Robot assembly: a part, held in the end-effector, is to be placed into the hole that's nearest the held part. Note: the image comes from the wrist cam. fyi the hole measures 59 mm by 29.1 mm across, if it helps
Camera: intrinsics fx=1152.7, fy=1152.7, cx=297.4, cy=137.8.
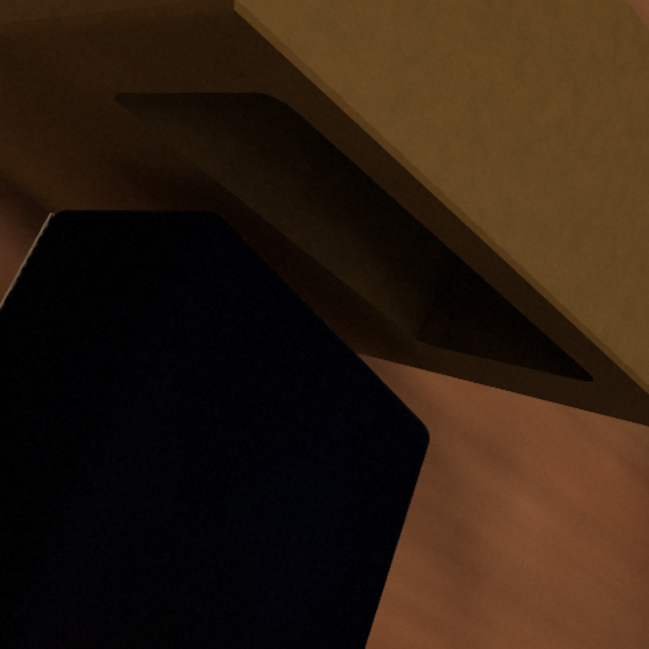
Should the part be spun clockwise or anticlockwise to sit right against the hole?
anticlockwise
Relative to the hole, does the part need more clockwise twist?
No.
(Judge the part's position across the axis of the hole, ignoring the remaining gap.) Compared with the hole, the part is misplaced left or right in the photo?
Left
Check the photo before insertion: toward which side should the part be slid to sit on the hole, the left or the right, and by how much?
The right, 7.0 mm
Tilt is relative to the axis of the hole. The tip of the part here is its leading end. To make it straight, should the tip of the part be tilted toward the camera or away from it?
The tip should be tilted 9° toward the camera.
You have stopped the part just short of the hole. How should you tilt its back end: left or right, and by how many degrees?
Left, 4°
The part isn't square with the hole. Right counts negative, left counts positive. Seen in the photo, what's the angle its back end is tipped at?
-4°
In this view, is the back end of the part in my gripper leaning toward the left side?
No
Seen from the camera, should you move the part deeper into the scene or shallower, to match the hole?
Shallower
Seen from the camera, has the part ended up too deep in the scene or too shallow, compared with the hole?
Too deep
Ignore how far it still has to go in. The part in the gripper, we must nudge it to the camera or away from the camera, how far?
To the camera, 28.6 mm.
